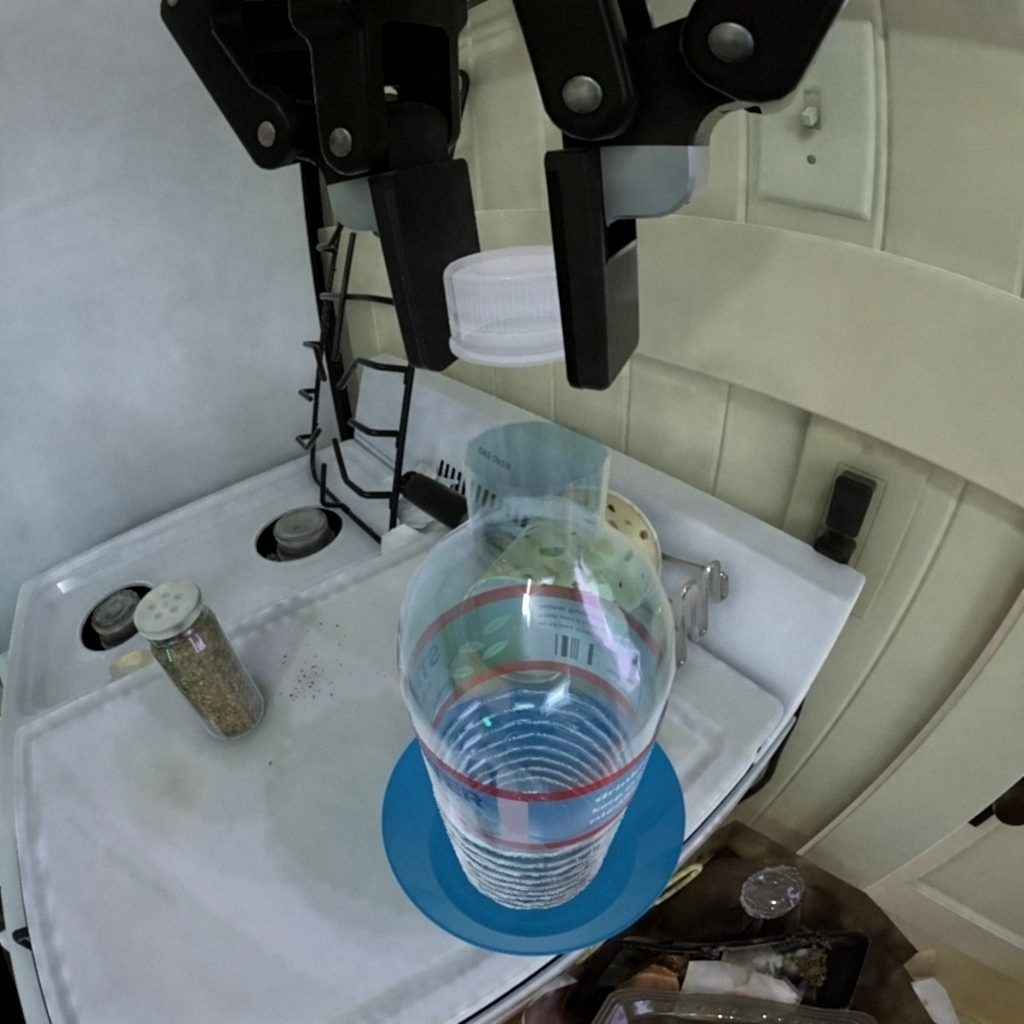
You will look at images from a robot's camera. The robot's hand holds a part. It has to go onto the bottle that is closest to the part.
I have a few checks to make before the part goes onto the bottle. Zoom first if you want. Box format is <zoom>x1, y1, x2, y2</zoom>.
<zoom>380, 140, 750, 510</zoom>
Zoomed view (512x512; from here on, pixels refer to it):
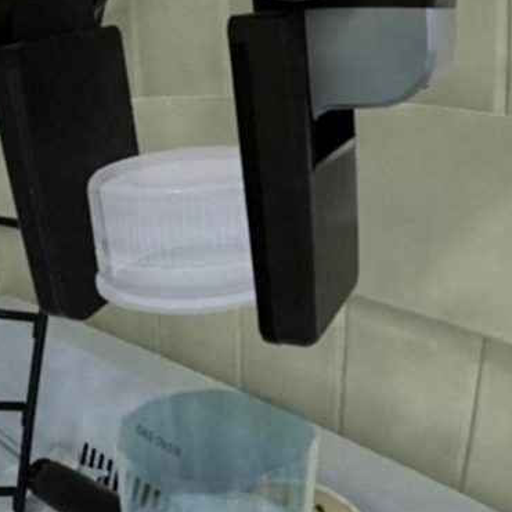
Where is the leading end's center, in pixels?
(203, 271)
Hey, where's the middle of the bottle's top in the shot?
(215, 428)
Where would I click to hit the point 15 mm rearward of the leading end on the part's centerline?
(192, 163)
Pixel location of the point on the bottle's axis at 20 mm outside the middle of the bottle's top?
(212, 266)
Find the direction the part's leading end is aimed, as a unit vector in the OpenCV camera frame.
[0.10, 0.76, 0.64]
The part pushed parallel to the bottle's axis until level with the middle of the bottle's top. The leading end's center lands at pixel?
(205, 374)
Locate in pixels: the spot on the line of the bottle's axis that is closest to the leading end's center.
(213, 308)
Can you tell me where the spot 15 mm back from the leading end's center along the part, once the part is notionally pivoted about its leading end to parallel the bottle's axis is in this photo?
(199, 161)
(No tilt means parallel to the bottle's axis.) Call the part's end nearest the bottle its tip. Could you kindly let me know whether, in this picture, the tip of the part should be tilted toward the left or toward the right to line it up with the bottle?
The tip should be tilted toward the left.
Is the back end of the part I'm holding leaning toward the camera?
Yes.
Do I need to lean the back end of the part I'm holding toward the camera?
No.
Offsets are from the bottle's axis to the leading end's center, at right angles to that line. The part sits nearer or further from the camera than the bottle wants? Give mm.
Further, 16.9 mm.
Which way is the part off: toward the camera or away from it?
Away from the camera, 16.9 mm.
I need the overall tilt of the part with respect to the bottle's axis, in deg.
7 deg
